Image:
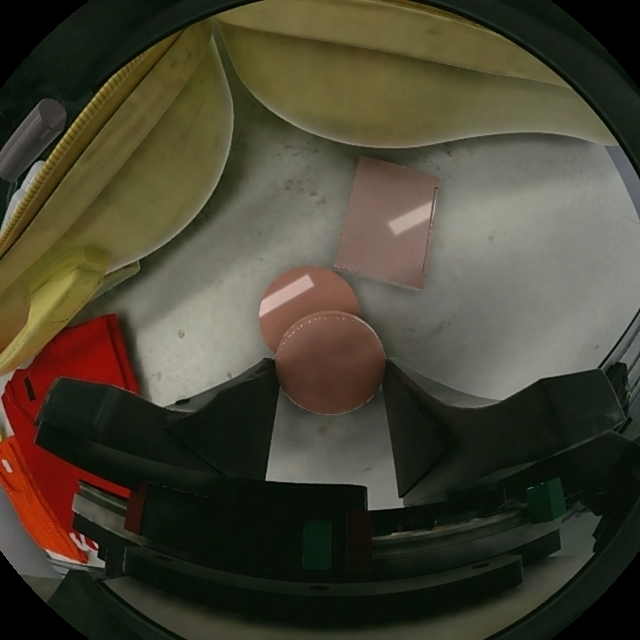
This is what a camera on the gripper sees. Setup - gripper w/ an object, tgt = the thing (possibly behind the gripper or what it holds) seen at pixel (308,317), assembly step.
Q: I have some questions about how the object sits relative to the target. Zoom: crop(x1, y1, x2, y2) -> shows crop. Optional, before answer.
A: crop(140, 240, 440, 540)
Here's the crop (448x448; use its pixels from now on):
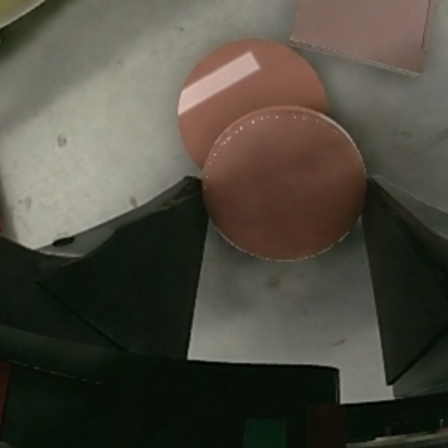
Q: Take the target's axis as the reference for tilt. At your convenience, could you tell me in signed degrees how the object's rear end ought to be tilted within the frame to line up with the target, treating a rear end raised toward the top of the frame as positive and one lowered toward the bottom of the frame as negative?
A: +13°
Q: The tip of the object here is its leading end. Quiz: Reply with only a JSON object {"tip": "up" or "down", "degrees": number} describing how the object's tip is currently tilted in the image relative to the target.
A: {"tip": "up", "degrees": 13}
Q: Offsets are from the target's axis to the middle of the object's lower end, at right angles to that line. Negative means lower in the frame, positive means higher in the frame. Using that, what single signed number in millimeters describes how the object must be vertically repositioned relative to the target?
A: +24 mm
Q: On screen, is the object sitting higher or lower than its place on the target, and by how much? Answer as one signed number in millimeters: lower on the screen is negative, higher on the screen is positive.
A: -24 mm
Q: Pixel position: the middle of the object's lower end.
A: (284, 183)
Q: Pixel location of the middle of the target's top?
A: (251, 115)
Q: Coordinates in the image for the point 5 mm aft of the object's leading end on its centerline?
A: (284, 189)
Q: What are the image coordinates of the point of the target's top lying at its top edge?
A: (252, 38)
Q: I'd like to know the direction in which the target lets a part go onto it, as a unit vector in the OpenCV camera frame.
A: [0.04, -0.02, 1.00]
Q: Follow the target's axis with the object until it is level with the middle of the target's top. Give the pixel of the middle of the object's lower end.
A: (284, 180)
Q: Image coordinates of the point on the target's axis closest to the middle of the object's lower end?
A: (250, 115)
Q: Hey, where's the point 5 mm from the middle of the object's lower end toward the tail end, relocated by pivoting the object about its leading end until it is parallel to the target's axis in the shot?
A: (284, 186)
